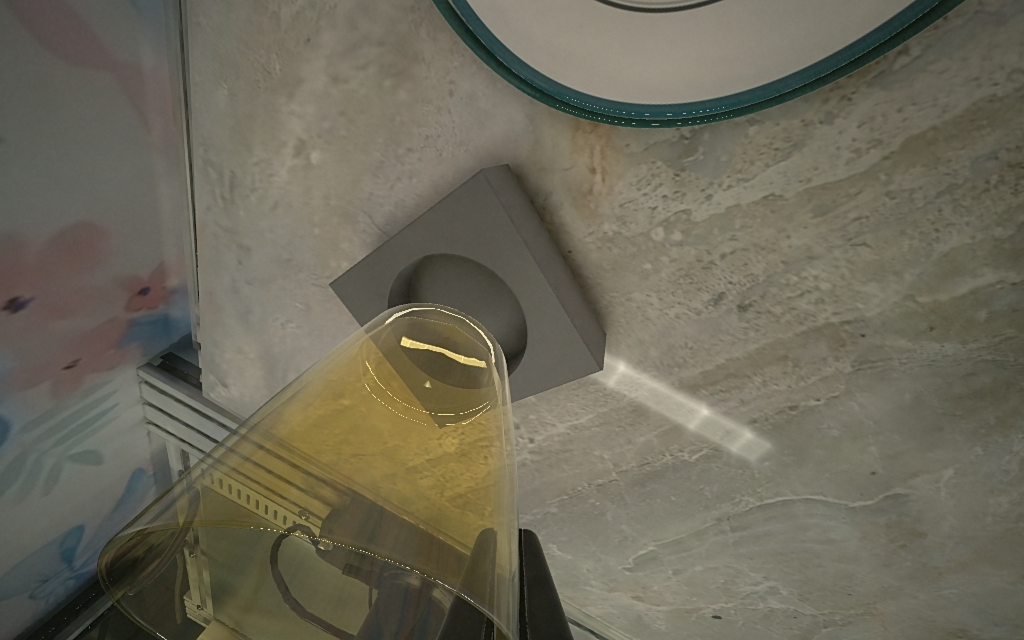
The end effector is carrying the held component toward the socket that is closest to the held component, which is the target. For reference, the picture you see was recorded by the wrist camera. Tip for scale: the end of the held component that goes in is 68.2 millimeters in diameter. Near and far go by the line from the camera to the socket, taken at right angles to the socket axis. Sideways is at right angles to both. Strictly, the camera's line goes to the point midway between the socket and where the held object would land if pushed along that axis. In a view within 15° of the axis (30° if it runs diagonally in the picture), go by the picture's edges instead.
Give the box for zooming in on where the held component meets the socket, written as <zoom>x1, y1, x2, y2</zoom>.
<zoom>90, 40, 690, 640</zoom>
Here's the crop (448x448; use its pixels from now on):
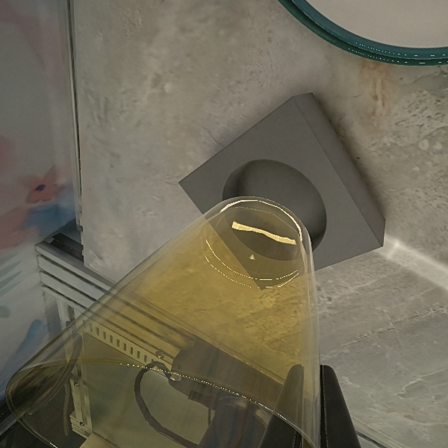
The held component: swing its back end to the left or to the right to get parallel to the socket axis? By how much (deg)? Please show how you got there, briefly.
Leading end at (257, 243)
50 mm back along its center line: (224, 319)
If it were straight, that would be at (200, 309)
The difference has a component of 24.5 px to the right
At about 2.48 px/mm, that's 24.5 / 2.48 = 9.9 mm
Its back end leans asin(9.9 / 50) = 11° that way, so its leading end points to the left
Answer: left, 11 degrees
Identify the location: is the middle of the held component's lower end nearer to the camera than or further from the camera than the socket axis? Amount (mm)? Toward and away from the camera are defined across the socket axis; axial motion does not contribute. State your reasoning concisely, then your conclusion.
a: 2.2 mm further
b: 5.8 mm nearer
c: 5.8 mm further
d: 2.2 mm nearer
Leading end at (257, 243), socket at (272, 214)
Gap along the axis ≈ 21.8 mm
Pushed straight in, it lands at (272, 224)
Its miss has a component of 7.4 px further from the camera
Scale that way ≈ 1.28 px/mm
Offset = 7.4 / 1.28 = 5.8 mm
Answer: c
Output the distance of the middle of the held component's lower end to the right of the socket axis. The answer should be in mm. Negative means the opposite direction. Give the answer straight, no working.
4.7
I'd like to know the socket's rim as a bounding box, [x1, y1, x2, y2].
[222, 159, 326, 260]
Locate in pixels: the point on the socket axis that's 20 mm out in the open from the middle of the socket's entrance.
(257, 230)
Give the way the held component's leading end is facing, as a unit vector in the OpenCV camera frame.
[0.08, -0.51, 0.86]
